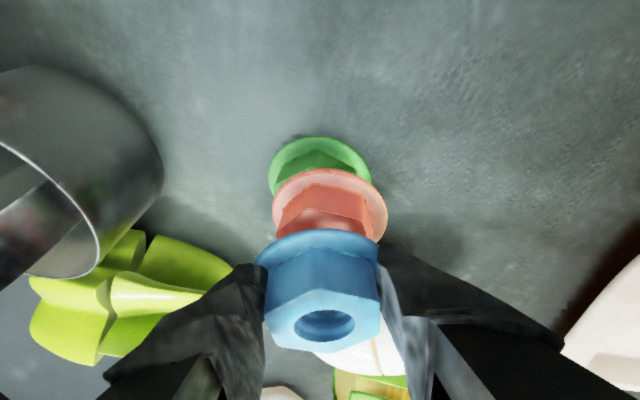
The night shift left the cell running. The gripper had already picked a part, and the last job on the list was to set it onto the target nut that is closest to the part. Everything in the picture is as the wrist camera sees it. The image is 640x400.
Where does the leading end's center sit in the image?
(321, 276)

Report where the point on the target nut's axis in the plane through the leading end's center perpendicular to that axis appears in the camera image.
(319, 272)

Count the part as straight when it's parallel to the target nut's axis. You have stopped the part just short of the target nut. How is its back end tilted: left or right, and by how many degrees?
Right, 10°

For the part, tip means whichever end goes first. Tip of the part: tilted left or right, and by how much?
Left by 10°

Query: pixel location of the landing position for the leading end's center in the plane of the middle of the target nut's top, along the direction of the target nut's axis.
(324, 251)

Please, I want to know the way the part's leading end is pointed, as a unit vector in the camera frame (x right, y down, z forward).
[-0.05, -0.62, 0.78]

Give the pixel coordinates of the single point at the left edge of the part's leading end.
(250, 275)

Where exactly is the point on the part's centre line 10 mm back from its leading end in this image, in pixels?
(323, 313)

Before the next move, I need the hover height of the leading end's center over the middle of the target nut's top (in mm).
8

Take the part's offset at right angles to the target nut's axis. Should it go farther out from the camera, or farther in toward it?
Farther in toward the camera, 2 mm.

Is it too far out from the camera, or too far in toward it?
Too far out from the camera, 2 mm.

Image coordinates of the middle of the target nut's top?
(323, 247)
